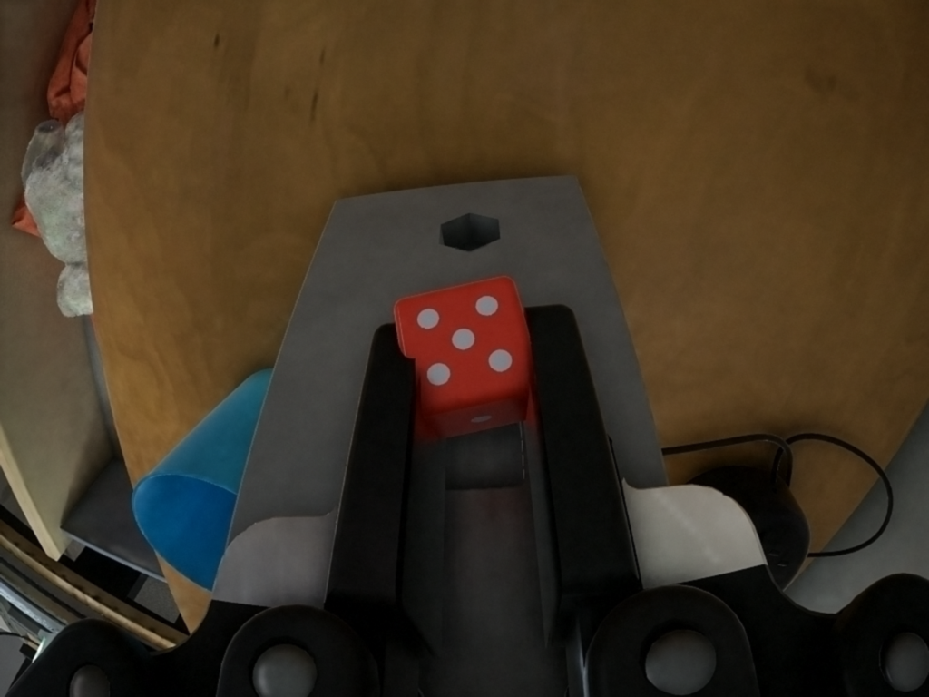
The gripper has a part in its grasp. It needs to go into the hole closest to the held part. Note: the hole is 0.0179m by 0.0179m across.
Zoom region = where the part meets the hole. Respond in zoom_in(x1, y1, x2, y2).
zoom_in(320, 160, 650, 490)
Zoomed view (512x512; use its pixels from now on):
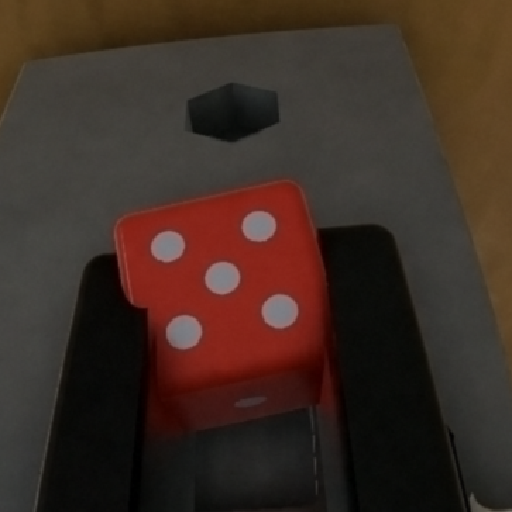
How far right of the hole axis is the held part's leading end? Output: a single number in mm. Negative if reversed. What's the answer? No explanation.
2.4
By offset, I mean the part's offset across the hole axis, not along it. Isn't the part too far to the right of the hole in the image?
Yes
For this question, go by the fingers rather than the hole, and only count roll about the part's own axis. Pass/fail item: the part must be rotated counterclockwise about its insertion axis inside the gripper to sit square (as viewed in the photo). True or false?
False
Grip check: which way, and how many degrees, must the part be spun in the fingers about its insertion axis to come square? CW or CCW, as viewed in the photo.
CW 8°
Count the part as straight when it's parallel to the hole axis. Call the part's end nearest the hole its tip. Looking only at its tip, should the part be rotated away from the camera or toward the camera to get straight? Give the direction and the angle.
Toward the camera, 19°
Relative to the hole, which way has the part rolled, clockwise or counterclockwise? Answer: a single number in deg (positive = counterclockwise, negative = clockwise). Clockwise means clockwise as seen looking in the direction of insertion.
10
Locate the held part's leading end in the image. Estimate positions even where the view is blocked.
[238, 342]
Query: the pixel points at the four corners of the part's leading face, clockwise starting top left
[145, 286], [299, 252], [338, 402], [172, 439]
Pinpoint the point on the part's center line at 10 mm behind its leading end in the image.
[228, 303]
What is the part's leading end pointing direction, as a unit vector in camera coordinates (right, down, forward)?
[0.09, 0.37, 0.92]
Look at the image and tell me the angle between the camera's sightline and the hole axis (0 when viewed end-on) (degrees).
31
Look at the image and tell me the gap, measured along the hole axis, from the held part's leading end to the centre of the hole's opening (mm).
16.5
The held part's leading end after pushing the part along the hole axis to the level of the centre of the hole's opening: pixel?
[254, 434]
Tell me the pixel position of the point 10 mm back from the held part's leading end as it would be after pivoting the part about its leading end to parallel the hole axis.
[225, 268]
